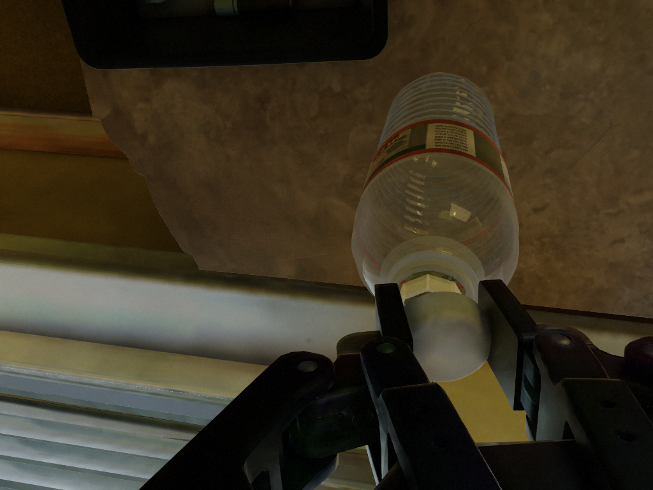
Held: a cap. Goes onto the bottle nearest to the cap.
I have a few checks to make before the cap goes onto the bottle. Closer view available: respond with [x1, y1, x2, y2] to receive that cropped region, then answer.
[380, 230, 530, 380]
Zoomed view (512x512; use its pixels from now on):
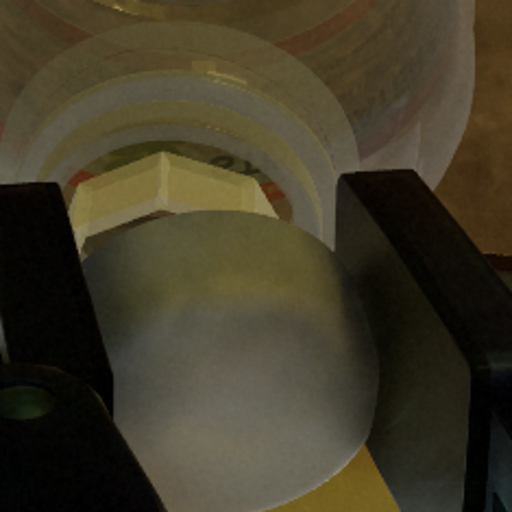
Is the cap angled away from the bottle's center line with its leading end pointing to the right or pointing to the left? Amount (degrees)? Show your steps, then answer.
Leading end at (201, 331)
10 mm back along its center line: (220, 408)
If it were straight, that would be at (199, 405)
The difference has a component of 21.8 px to the right
At about 11.97 px/mm, that's 21.8 / 11.97 = 1.8 mm
Its tail end leans asin(1.8 / 10) = 10° that way, so its leading end points to the left
Answer: Left, 10 degrees
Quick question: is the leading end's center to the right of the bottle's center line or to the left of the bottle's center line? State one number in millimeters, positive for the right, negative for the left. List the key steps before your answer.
Leading end at (201, 331), bottle at (170, 296)
Gap along the axis ≈ 5.5 mm
Pushed straight on, it lands at (202, 293)
Its miss has a component of 31.8 px to the right
Scale that way ≈ 11.01 px/mm
Offset = 31.8 / 11.01 = 2.9 mm
Answer: 2.9
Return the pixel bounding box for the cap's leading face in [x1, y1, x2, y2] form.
[44, 207, 359, 444]
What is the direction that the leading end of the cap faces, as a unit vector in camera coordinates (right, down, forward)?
[0.00, -0.54, 0.84]
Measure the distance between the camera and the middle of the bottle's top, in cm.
18.0 cm
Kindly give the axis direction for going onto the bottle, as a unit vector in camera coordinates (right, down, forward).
[0.19, -0.51, 0.84]
